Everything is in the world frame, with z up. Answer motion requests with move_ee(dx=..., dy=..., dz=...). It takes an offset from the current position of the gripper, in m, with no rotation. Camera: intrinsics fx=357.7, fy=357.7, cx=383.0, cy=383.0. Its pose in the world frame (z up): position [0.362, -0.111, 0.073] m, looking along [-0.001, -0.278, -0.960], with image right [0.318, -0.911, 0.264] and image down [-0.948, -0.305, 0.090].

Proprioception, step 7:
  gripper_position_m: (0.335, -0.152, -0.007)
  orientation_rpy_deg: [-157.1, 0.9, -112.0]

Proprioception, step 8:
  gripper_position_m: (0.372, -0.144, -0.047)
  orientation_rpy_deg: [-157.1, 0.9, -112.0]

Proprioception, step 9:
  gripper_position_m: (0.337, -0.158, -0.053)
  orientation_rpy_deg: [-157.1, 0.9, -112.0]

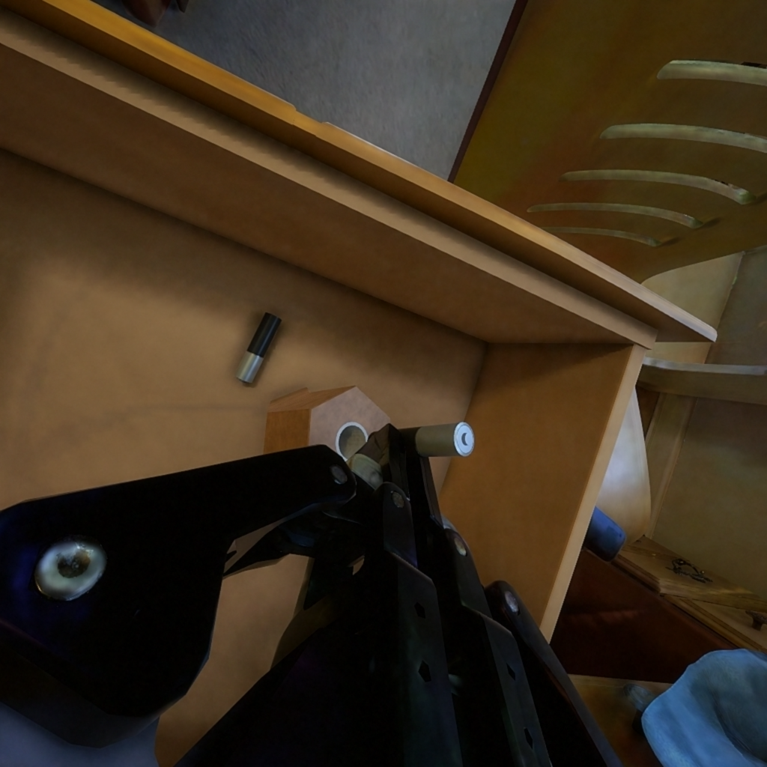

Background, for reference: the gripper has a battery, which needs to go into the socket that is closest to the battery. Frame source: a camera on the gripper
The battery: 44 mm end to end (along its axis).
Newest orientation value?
[-157.1, 0.9, -112.0]
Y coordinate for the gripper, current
-0.158
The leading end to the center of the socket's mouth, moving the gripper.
move_ee(dx=-0.006, dy=0.003, dz=-0.023)
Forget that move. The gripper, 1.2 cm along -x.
move_ee(dx=-0.012, dy=0.000, dz=0.000)
